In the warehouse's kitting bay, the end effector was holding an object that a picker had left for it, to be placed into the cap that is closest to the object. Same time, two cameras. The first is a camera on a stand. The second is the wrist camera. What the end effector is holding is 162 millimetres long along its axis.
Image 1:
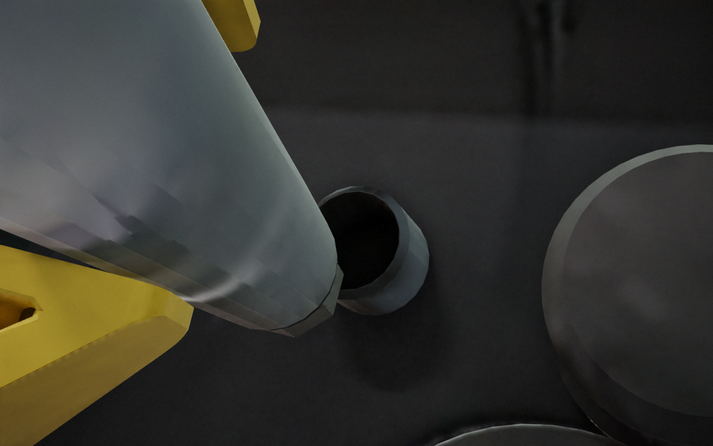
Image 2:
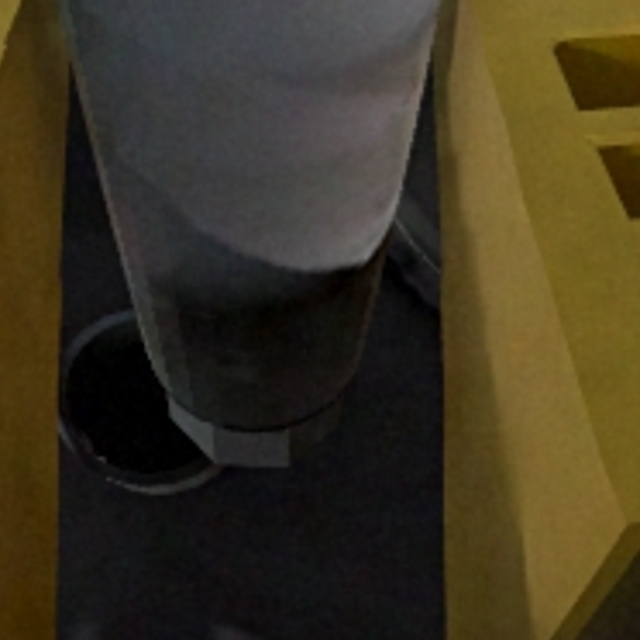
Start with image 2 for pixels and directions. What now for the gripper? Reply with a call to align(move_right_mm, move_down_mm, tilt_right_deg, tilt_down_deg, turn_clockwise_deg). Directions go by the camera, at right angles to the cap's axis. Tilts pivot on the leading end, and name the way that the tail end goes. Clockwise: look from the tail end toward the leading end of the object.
align(-14.7, -2.0, 0, 14, 0)
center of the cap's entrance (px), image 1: (350, 239)
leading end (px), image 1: (289, 282)
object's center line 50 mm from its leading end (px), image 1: (214, 205)
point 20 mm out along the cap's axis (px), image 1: (314, 209)
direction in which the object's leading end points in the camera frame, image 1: [0.11, 0.27, 0.96]
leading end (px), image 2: (256, 393)
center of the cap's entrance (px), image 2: (146, 395)
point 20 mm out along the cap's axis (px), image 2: (131, 374)
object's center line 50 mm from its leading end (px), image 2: (251, 191)
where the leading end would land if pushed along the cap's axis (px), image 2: (258, 411)
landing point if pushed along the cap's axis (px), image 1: (327, 304)
